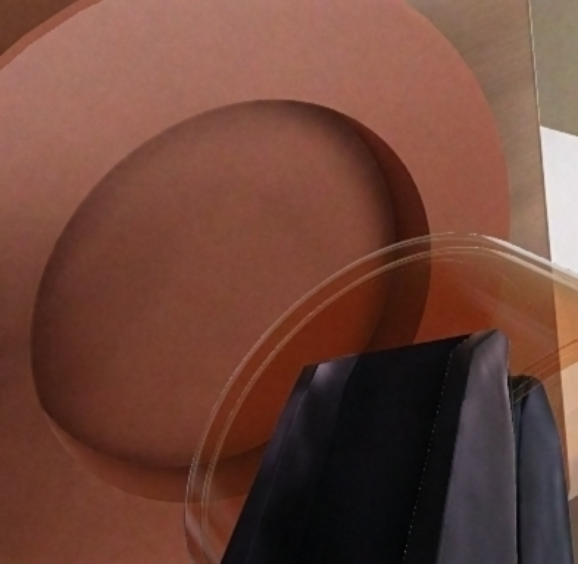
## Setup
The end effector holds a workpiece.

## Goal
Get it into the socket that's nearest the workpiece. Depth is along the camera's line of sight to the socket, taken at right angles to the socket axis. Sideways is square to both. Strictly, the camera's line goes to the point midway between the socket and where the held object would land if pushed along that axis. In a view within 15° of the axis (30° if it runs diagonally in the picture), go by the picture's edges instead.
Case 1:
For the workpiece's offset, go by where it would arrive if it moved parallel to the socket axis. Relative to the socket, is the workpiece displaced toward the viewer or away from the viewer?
Away from the viewer

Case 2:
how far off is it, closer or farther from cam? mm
farther, 14.1 mm
